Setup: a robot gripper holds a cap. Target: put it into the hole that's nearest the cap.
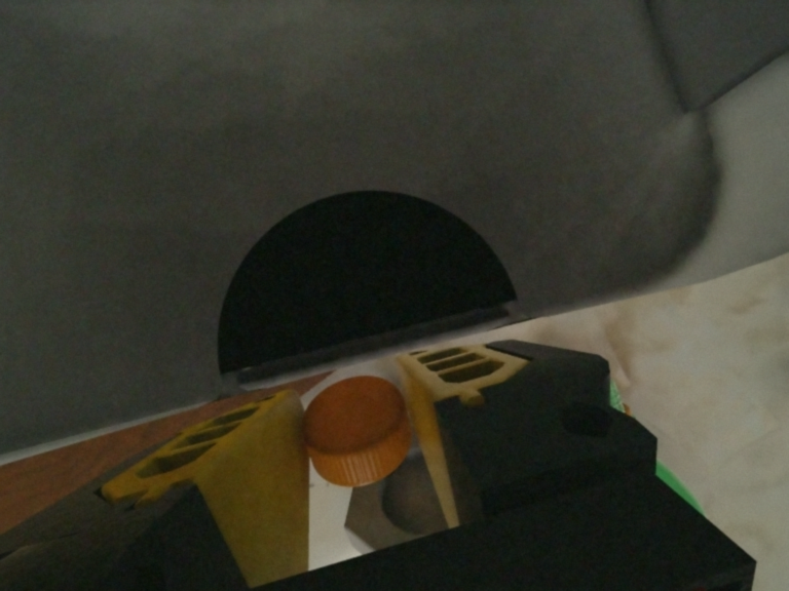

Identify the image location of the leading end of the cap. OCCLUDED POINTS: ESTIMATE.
[361, 440]
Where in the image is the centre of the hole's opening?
[422, 486]
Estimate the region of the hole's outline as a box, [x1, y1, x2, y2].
[378, 446, 468, 534]
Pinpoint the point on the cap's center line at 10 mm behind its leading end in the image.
[354, 415]
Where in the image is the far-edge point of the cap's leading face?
[355, 405]
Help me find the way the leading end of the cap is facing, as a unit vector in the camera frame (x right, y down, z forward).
[0.18, 0.87, 0.46]
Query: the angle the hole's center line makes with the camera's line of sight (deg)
31 degrees
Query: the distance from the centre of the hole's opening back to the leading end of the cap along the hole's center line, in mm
33 mm
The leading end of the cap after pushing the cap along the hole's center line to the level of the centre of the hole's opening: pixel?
[381, 502]
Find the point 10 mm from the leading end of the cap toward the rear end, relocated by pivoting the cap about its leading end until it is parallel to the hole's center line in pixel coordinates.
[354, 417]
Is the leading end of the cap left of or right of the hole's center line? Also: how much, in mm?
Left, 15 mm
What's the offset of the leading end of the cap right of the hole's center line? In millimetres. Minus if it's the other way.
-15
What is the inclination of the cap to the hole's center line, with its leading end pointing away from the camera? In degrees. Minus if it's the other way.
-4
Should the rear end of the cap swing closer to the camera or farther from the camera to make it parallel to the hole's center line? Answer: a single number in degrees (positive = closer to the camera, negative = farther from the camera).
+4
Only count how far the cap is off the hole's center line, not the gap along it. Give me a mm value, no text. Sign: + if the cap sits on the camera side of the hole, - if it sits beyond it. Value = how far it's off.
1
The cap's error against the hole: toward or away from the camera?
Toward
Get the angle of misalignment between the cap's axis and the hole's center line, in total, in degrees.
4 degrees
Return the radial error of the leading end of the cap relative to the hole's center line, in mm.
15 mm
